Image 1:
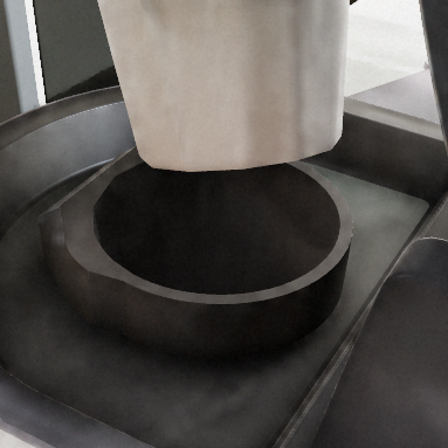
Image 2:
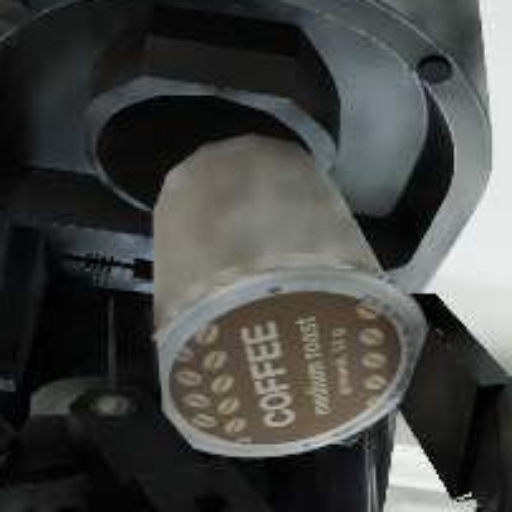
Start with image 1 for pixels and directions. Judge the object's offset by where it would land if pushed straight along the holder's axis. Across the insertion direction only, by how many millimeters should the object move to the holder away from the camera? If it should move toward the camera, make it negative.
-8.0 mm

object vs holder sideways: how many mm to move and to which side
3.9 mm, left

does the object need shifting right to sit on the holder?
no

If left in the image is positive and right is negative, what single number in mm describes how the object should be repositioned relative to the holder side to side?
+3.9 mm

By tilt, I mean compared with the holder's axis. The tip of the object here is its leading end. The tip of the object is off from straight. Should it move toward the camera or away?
away

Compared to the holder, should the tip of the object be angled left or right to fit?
Left.

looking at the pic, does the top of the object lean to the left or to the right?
left
